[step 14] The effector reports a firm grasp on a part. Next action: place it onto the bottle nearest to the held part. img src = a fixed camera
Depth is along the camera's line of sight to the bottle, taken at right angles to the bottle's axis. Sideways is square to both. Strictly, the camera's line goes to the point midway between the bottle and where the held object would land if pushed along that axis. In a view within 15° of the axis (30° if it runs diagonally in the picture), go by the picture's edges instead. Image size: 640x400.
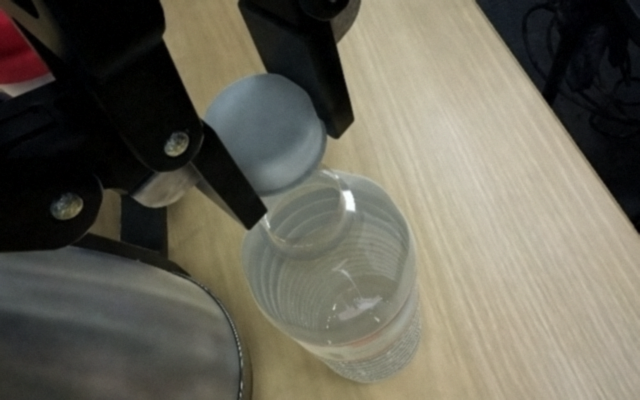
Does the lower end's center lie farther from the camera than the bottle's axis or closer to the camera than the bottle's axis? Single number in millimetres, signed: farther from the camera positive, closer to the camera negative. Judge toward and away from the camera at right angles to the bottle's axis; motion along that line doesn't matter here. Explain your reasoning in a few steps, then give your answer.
Lower end at [270, 145], bottle at [302, 206]
Gap along the axis ≈ 28.2 mm
Pushed straight on, it lands at [296, 194]
Its miss has a component of 13.5 px farther from the camera
Scale that way ≈ 2.91 px/mm
Offset = 13.5 / 2.91 = 4.6 mm
=> 4.6

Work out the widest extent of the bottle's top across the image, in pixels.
85 px

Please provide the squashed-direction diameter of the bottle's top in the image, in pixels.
75 px

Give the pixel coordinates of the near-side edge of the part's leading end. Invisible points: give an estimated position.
[293, 189]

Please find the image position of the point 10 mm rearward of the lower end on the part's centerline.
[257, 122]

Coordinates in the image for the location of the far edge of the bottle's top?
[285, 175]

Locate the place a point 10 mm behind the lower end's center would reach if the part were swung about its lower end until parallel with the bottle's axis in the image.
[258, 123]

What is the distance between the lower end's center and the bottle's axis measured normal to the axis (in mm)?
4.6 mm
